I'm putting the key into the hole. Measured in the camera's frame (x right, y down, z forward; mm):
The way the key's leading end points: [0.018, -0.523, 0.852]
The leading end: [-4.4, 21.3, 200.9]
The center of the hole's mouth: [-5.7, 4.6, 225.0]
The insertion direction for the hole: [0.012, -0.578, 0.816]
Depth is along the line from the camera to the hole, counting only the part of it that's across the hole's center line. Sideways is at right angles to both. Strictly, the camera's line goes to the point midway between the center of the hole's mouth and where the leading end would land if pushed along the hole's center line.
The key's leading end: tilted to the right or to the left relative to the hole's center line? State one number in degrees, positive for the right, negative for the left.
1

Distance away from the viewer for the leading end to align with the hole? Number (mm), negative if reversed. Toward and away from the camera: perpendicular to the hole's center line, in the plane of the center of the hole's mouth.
0.4

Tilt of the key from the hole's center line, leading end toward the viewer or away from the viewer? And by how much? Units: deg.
away, 4°

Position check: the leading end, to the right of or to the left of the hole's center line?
right
